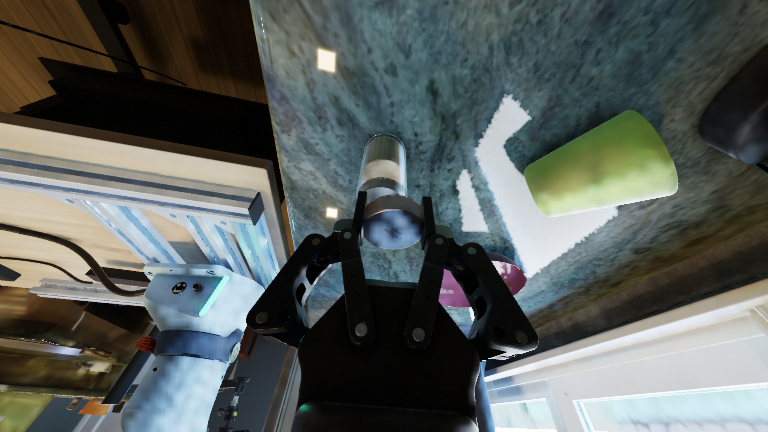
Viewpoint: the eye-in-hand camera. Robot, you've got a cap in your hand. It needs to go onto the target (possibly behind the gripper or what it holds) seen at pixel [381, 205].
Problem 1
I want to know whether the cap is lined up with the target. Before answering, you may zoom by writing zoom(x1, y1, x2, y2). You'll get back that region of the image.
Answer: zoom(330, 120, 470, 260)
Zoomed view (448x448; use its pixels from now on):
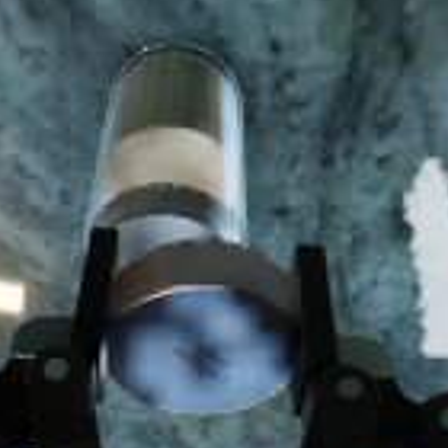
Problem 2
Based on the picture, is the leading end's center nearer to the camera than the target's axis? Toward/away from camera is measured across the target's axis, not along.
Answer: yes
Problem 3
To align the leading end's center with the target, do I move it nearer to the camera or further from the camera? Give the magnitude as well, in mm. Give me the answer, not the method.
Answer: 6.5 mm further
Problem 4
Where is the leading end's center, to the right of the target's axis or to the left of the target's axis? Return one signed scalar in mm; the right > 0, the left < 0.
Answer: +9.8
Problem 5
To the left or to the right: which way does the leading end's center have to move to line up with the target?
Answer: left
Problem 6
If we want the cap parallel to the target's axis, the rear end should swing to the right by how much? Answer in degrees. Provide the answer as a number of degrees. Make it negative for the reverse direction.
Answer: 0
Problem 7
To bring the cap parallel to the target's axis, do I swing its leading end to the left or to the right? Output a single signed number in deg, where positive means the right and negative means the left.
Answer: 0
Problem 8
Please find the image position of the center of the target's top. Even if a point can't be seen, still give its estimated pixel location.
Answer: [163, 272]
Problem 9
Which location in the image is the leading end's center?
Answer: [201, 310]
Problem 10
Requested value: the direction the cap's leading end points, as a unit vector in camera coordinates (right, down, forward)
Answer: [0.04, -0.72, 0.69]
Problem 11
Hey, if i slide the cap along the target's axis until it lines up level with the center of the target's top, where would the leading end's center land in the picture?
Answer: [202, 255]
